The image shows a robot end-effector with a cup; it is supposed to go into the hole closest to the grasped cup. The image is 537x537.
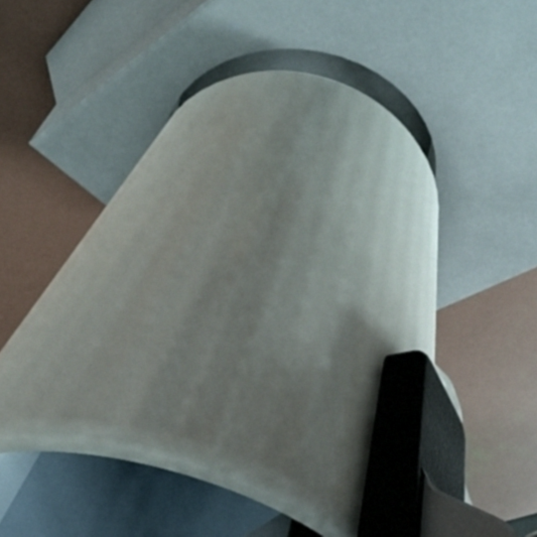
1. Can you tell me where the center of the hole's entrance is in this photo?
(297, 170)

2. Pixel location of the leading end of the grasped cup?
(295, 192)

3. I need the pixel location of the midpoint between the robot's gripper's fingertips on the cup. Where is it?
(398, 398)

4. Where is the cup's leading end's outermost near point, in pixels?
(315, 72)

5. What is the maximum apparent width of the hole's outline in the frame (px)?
276

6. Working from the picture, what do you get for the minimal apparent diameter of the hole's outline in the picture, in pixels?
214

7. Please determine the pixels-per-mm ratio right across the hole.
3.4

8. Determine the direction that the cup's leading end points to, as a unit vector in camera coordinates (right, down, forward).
[0.17, -0.56, 0.81]

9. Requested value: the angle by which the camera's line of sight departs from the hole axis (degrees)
39

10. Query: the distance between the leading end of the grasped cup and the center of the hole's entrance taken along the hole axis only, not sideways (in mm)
11.1

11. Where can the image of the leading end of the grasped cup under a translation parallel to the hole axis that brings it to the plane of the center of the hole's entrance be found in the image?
(299, 168)

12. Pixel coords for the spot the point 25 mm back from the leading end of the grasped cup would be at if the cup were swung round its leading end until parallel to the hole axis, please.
(284, 257)

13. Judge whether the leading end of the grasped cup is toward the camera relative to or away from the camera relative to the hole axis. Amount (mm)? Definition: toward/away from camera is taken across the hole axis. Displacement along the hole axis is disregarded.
1.0 mm toward

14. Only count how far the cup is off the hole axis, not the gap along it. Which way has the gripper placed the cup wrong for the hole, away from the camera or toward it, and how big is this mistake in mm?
Toward the camera, 1.0 mm.

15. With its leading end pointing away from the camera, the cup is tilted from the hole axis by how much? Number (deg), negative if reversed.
2

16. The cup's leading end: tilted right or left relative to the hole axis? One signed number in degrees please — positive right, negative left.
6

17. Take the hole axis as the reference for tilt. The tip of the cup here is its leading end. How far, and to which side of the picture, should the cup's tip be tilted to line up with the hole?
6° to the left

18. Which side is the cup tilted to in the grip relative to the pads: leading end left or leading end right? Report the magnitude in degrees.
0°

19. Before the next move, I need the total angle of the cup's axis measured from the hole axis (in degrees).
6
